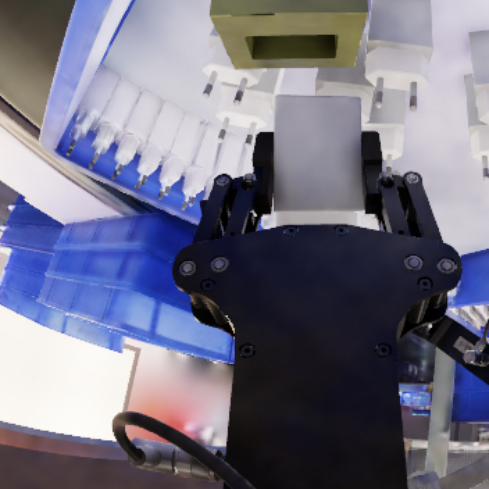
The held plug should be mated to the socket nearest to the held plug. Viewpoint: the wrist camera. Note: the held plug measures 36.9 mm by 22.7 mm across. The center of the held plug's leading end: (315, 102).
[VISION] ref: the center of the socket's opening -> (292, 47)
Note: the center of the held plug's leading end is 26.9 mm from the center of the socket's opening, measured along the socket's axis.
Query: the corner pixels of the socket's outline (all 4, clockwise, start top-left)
(244, 36), (338, 34), (335, 58), (252, 59)
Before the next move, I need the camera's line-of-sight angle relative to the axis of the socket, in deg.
66°
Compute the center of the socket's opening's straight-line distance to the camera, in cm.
20.1 cm
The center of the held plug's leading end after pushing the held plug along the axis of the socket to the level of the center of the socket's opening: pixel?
(315, 47)
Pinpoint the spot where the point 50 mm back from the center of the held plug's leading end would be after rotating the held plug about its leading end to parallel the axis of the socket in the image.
(318, 215)
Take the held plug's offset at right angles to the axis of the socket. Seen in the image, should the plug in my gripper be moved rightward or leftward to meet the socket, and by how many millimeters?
Leftward, 11 mm
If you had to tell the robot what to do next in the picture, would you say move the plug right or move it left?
I'd say move it left.
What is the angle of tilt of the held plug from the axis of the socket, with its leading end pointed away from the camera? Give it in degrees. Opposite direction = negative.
0
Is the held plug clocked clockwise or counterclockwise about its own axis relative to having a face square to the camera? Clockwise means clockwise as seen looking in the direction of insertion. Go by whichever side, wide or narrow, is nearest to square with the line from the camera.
Clockwise
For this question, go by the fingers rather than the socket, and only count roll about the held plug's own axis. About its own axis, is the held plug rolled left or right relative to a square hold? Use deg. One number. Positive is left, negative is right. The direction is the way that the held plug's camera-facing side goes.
-8
